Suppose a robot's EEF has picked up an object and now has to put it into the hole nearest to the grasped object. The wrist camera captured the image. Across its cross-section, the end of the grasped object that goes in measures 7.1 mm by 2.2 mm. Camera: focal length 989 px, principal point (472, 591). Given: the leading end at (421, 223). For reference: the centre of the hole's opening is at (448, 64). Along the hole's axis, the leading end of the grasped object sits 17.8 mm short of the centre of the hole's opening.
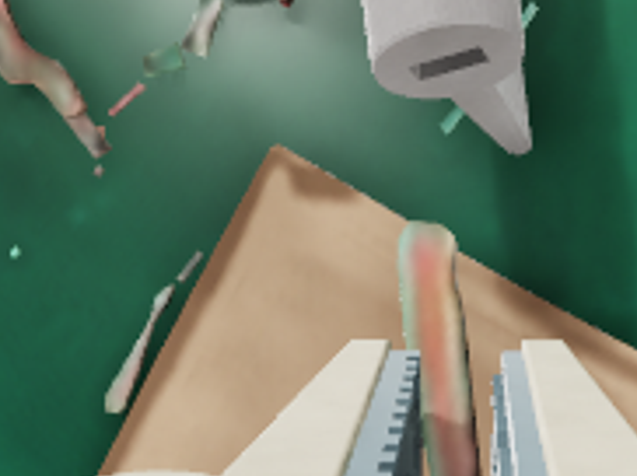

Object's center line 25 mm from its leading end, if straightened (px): (449, 440)
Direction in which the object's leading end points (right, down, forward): [-0.12, -0.97, 0.20]
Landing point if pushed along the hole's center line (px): (401, 64)
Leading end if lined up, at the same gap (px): (468, 220)
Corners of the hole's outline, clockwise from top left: (407, 67), (480, 46), (490, 60), (419, 81)
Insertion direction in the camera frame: [-0.13, -0.99, -0.06]

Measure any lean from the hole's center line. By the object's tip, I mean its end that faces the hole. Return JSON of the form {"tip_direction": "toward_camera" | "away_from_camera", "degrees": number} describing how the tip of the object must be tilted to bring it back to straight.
{"tip_direction": "toward_camera", "degrees": 15}

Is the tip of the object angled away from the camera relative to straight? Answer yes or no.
yes
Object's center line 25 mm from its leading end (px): (447, 427)

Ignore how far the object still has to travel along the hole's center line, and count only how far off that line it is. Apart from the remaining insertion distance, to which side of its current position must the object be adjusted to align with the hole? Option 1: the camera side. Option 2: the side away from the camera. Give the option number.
2
